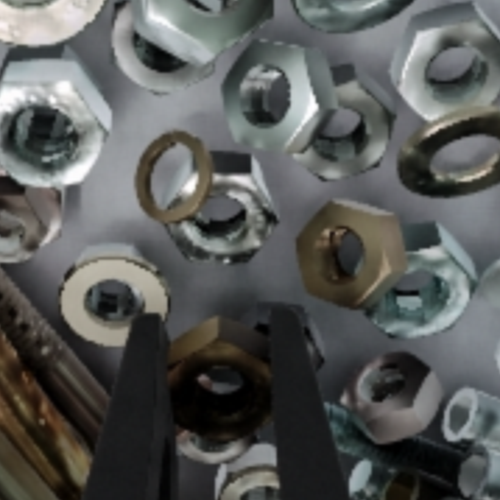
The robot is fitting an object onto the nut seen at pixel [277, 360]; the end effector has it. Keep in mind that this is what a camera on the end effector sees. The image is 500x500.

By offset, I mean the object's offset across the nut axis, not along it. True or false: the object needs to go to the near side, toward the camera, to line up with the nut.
False
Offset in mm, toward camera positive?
6.6 mm
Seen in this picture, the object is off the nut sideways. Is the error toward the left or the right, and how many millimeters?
Toward the left, 7.9 mm
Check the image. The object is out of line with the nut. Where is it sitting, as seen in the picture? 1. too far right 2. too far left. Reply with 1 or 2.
2
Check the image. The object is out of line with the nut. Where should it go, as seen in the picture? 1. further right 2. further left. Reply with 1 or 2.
1
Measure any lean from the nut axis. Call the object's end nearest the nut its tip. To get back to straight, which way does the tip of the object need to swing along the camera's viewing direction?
Toward the camera
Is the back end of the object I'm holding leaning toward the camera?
Yes.
